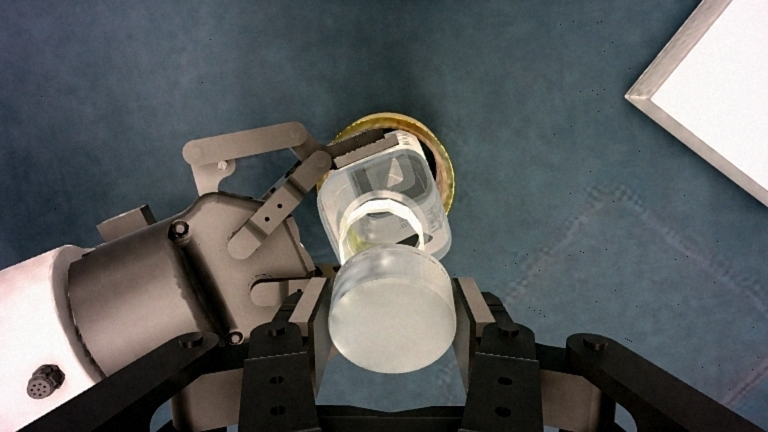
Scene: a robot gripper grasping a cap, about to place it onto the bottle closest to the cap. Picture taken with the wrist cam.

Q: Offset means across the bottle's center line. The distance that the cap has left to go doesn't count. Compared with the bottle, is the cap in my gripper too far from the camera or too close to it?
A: It's too far from the camera.

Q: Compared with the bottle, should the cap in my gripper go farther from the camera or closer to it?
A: It should go closer to the camera.

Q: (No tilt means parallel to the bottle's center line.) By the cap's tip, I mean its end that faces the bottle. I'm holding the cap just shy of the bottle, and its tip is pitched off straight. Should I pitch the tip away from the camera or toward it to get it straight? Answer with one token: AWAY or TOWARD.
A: AWAY

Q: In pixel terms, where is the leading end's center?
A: (392, 293)

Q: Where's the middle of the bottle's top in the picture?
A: (381, 249)

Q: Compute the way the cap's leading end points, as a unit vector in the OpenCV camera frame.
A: [0.02, -0.48, 0.87]

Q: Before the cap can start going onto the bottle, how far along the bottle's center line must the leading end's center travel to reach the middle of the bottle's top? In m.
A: 0.029 m

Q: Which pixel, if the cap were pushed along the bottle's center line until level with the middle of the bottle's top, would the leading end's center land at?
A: (393, 262)
